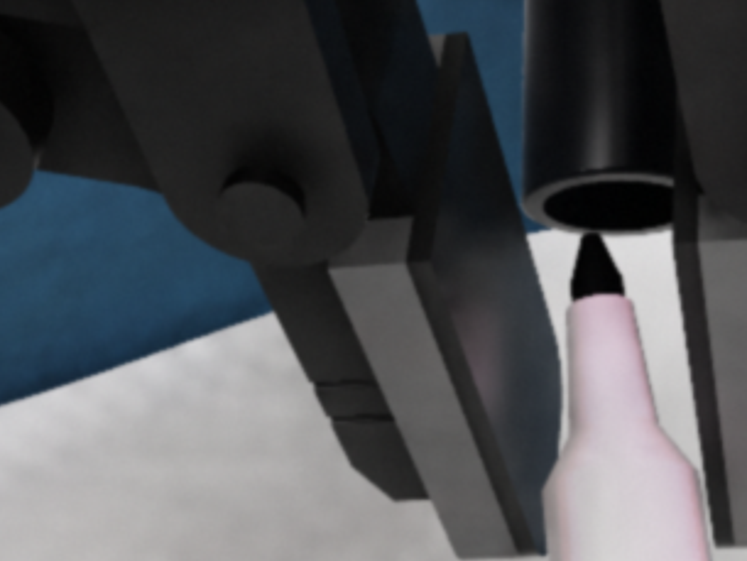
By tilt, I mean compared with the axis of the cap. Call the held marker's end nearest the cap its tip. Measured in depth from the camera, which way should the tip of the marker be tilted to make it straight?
Toward the camera

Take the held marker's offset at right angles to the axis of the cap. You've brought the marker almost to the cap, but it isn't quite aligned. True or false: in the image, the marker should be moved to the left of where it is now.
False

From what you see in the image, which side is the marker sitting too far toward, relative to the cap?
The left

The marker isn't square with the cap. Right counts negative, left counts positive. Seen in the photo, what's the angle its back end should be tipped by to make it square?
6°

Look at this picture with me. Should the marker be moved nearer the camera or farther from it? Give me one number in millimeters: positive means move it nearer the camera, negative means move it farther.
-6.0 mm

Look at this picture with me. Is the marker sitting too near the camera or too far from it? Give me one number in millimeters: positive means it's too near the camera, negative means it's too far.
+6.0 mm

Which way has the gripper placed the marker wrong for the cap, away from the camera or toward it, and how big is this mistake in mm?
Toward the camera, 6.0 mm.
